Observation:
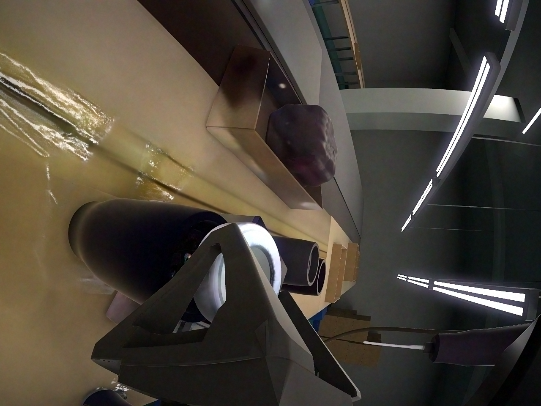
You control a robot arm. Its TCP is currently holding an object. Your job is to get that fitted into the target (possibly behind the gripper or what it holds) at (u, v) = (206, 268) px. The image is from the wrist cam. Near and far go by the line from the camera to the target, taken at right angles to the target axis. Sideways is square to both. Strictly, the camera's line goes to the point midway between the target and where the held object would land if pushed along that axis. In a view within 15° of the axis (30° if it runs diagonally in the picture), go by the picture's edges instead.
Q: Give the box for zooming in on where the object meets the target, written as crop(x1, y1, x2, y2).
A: crop(80, 160, 280, 360)
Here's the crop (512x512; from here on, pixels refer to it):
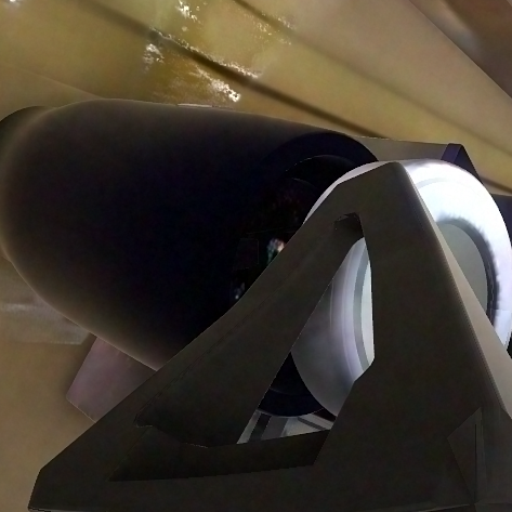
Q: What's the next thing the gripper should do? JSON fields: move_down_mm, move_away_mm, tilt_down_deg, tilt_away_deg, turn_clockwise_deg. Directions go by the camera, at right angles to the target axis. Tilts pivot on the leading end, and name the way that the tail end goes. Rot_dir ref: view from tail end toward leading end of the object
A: {"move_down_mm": 0.1, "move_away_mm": 5.5, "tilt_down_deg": 5, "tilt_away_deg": 11, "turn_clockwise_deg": 0}
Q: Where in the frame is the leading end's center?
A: (392, 295)
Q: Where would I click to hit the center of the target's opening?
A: (323, 278)
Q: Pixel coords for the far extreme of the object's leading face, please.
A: (469, 311)
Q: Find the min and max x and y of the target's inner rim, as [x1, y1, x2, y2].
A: [230, 156, 391, 394]
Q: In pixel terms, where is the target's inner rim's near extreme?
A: (235, 254)
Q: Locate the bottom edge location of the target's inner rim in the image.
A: (296, 396)
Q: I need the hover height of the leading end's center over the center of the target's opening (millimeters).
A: 24.4
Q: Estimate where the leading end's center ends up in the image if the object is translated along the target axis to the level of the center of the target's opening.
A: (309, 274)
